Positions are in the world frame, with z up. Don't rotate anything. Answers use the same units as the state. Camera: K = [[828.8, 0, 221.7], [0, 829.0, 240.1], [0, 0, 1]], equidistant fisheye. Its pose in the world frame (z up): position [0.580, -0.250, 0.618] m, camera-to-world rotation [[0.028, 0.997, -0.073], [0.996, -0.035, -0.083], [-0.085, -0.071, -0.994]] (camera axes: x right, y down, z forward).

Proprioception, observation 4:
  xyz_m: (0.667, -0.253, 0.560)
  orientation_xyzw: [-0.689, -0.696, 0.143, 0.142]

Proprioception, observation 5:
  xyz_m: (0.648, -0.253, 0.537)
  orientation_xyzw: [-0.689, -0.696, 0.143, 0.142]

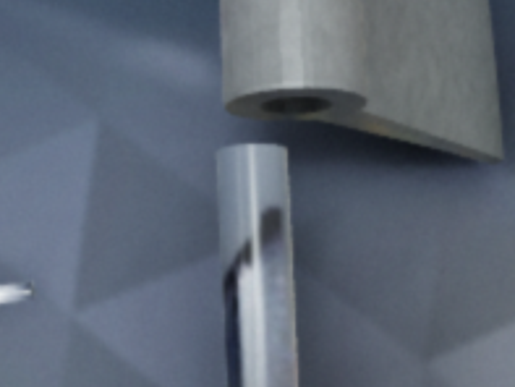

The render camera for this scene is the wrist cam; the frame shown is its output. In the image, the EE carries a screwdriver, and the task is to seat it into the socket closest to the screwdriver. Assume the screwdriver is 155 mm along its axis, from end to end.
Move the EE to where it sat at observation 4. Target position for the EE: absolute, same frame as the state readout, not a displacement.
(0.667, -0.253, 0.560)
